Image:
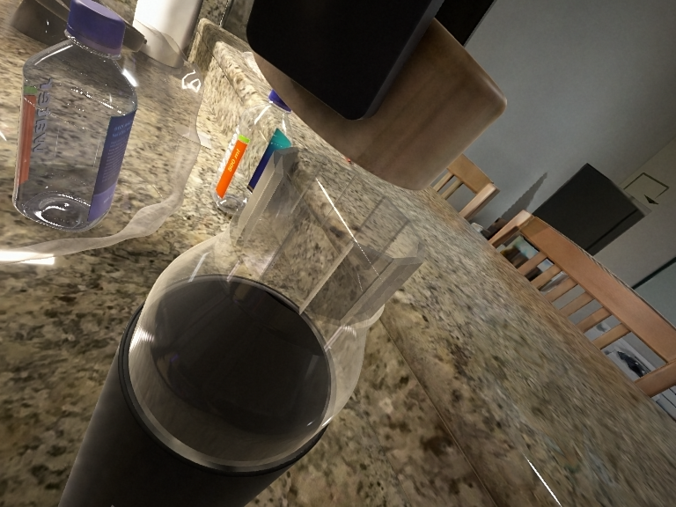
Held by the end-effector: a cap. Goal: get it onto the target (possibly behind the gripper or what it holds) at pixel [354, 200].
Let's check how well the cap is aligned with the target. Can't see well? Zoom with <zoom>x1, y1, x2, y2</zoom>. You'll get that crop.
<zoom>80, 0, 490, 410</zoom>
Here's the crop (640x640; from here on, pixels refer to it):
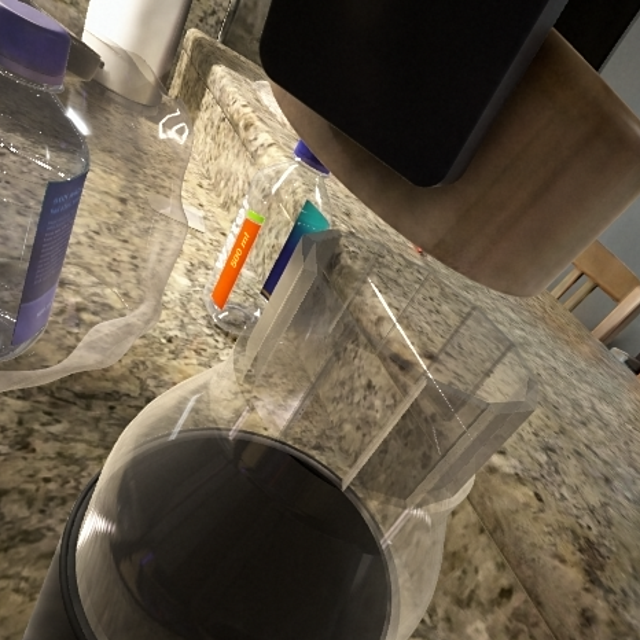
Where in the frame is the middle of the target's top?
x=428, y=313
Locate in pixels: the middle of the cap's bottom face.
x=420, y=180
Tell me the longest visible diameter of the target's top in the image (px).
284
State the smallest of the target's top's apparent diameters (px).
94
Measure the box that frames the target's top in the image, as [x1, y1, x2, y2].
[301, 229, 539, 413]
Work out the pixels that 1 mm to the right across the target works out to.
6.5
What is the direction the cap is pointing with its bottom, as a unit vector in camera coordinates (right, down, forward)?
[-0.58, 0.61, 0.54]
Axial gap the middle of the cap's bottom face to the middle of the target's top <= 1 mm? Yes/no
no
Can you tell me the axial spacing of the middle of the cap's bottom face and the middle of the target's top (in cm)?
1.40
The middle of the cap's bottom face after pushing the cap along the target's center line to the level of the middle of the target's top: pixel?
x=373, y=258
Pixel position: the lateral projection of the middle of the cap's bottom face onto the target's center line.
x=483, y=235
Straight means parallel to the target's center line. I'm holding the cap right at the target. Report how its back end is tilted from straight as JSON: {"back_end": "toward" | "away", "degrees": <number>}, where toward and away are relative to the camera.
{"back_end": "toward", "degrees": 6}
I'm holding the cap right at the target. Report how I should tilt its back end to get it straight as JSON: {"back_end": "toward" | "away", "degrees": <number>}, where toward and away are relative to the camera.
{"back_end": "away", "degrees": 6}
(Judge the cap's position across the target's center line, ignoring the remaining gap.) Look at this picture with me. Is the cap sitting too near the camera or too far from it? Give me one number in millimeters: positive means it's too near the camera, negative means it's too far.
-7.0 mm
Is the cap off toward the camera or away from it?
away
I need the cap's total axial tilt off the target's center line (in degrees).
8
